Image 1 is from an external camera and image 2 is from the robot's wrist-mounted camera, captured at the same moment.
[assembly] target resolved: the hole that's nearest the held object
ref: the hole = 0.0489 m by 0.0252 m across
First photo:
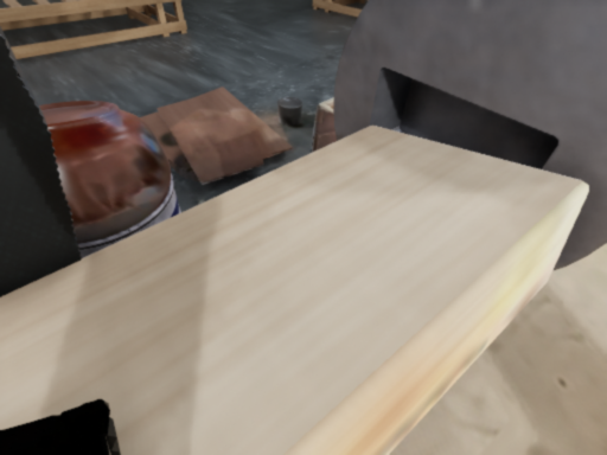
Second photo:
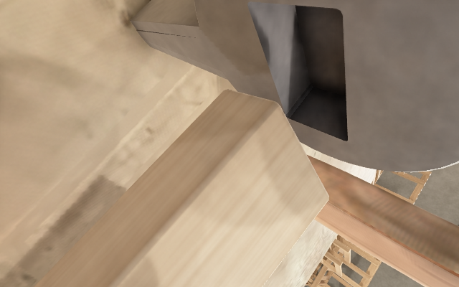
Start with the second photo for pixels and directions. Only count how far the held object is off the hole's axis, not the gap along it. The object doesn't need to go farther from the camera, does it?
No, it doesn't.

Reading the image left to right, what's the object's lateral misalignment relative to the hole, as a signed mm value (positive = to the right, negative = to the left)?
+6.3 mm

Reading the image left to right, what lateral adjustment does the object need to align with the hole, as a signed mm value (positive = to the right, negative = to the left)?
-6.3 mm

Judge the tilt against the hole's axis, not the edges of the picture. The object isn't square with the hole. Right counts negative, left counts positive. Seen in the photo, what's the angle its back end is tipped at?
3°

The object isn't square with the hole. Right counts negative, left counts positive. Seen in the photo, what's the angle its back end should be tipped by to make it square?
-3°

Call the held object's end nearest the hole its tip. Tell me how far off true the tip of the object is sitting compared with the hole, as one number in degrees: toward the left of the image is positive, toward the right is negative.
-3°

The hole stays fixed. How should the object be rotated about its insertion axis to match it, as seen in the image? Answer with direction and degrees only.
clockwise 13 degrees

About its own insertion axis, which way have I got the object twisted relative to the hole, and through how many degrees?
Counterclockwise, through 13 degrees.

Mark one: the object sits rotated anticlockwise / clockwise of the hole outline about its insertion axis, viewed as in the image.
anticlockwise
